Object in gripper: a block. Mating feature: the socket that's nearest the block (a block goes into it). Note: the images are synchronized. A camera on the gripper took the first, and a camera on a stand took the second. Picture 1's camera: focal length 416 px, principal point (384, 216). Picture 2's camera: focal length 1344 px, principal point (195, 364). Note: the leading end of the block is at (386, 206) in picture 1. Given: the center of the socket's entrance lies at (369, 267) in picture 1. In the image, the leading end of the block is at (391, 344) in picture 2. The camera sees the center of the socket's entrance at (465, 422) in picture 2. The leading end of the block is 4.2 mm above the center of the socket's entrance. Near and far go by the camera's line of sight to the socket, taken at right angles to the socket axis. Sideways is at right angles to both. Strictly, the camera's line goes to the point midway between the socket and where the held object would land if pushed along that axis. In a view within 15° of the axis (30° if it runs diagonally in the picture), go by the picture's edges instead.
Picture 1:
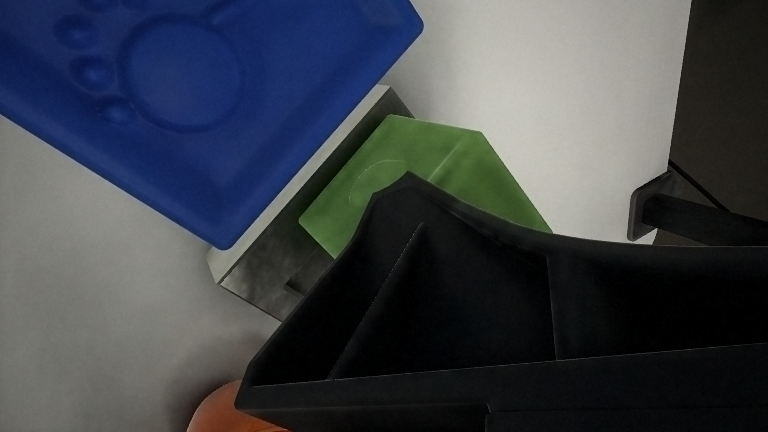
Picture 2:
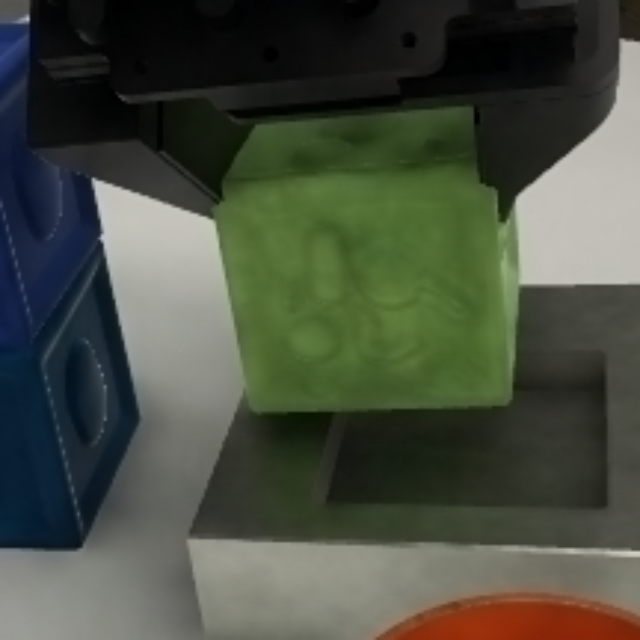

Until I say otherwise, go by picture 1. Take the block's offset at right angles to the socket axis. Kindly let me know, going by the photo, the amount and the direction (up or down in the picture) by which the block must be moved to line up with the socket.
Down, 25.3 mm
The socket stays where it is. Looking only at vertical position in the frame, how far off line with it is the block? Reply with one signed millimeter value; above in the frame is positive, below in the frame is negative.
+25.3 mm
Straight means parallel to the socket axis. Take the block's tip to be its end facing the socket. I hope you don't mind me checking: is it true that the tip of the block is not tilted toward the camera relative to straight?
Yes
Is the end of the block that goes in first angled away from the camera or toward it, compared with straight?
away
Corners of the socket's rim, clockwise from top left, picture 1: (373, 181), (441, 251), (366, 343), (281, 288)
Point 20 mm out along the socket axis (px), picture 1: (393, 288)
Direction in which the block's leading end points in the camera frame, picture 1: [-0.48, -0.30, 0.83]
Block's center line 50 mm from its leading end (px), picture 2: (365, 133)
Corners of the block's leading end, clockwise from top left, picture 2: (293, 289), (520, 278), (512, 411), (249, 416)
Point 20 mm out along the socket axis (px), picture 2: (461, 338)
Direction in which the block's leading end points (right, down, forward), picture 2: [0.18, 0.85, 0.50]
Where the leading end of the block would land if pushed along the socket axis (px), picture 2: (393, 360)
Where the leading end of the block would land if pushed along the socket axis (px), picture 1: (381, 203)
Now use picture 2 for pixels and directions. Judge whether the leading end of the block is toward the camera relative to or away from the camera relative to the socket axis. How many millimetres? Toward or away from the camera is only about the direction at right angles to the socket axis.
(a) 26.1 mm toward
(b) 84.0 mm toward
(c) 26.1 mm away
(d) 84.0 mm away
c
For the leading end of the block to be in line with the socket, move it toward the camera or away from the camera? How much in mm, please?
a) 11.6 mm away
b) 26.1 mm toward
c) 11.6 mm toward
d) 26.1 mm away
b
